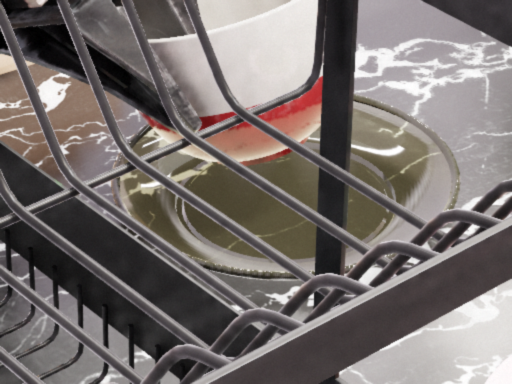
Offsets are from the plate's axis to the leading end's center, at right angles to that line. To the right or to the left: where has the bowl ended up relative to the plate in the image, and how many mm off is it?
To the left, 10.5 mm

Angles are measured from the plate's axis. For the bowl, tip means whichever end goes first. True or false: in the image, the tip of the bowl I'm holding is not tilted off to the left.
True

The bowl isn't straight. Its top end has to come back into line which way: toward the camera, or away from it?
toward

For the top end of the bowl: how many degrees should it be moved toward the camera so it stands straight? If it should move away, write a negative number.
+10°
